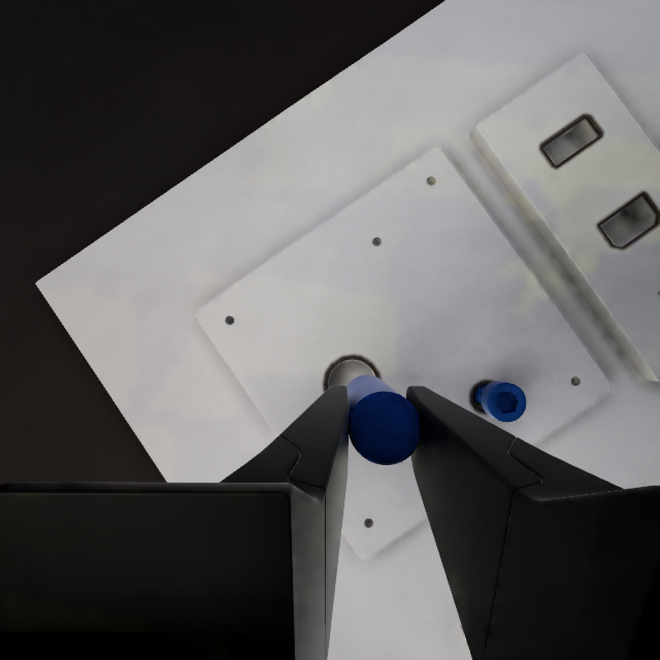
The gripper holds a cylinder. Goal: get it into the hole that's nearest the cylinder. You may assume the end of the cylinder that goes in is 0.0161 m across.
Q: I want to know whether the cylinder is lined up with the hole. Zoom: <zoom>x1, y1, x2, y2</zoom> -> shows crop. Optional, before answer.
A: <zoom>290, 320, 420, 450</zoom>
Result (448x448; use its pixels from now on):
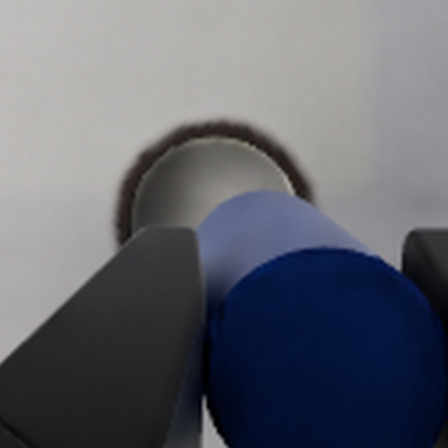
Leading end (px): (267, 273)
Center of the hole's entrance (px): (215, 222)
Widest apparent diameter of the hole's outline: 171 px
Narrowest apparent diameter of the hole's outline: 168 px
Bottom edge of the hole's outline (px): (215, 307)
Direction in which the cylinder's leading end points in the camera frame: [0.01, 0.04, 1.00]
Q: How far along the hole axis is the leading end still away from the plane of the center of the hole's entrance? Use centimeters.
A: Hard to tell when looking along the axis: roughly 0.40 to 2.10 cm. A look from the side would settle it.
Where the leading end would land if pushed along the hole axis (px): (257, 253)
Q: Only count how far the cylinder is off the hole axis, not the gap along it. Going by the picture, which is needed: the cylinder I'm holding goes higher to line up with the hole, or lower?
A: higher
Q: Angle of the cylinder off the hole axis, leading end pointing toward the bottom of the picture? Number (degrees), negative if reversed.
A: 0
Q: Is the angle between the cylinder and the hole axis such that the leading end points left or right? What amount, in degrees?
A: Left, 1°
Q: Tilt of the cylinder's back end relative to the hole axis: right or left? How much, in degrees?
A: Right, 1°
